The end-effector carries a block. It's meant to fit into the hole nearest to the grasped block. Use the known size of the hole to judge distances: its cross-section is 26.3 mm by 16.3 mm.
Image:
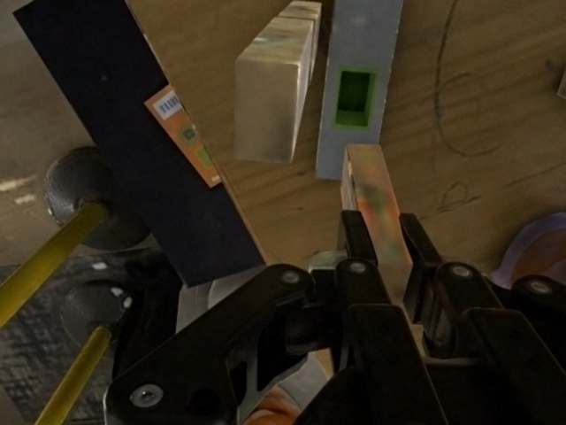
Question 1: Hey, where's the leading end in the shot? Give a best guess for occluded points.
(359, 167)

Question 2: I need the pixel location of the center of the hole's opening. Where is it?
(354, 99)

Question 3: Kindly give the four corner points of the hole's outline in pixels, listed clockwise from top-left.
(341, 70), (376, 73), (367, 126), (334, 123)

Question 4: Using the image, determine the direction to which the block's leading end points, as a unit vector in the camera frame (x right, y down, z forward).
[0.03, -0.61, 0.79]

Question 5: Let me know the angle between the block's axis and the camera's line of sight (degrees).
33°

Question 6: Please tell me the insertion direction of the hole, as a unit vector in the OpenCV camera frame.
[0.09, -0.48, 0.87]

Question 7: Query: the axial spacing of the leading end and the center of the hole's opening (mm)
31.8 mm

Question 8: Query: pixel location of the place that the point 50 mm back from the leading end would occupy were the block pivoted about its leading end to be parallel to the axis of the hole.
(366, 223)

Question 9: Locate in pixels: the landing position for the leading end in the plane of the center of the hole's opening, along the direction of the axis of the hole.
(356, 143)

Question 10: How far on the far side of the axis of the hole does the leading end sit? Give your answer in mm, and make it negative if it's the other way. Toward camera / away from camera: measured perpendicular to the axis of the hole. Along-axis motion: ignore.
+22.4

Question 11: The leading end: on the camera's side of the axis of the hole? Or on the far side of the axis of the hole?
far side

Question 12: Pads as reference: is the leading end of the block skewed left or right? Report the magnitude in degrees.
right, 1°

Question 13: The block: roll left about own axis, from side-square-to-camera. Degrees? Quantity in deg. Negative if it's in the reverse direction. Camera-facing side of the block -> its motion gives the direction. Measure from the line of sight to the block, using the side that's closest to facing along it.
-15

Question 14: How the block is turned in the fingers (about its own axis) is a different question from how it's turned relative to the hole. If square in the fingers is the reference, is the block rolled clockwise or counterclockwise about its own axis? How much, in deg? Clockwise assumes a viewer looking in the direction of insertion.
counterclockwise, 2°

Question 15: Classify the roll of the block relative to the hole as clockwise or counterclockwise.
counterclockwise

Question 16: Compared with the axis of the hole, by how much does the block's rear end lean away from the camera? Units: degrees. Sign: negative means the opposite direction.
+9
